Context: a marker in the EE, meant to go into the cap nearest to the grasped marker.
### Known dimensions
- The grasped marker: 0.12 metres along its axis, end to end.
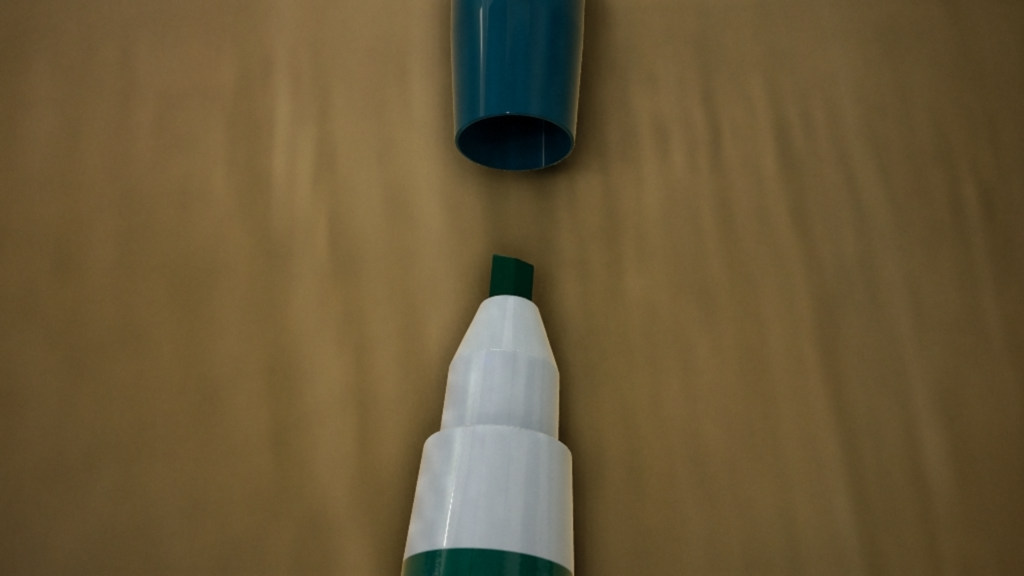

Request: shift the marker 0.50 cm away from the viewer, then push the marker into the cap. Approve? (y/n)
No. That move goes the wrong way. Tilt the marker's rear end 3 degrees to the right and 6 degrees away from the viewer, pivoting on its leading end. Move the marker 0.50 cm toward the viewer. Then guide it straight in.
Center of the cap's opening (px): (514, 143)
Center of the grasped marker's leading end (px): (509, 252)
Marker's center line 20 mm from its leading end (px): (496, 413)
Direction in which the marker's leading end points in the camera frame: [0.07, -0.88, 0.47]
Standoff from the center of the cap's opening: 1.15 cm
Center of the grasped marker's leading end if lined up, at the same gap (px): (512, 234)
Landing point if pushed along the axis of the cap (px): (511, 164)
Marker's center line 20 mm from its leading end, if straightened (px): (505, 420)
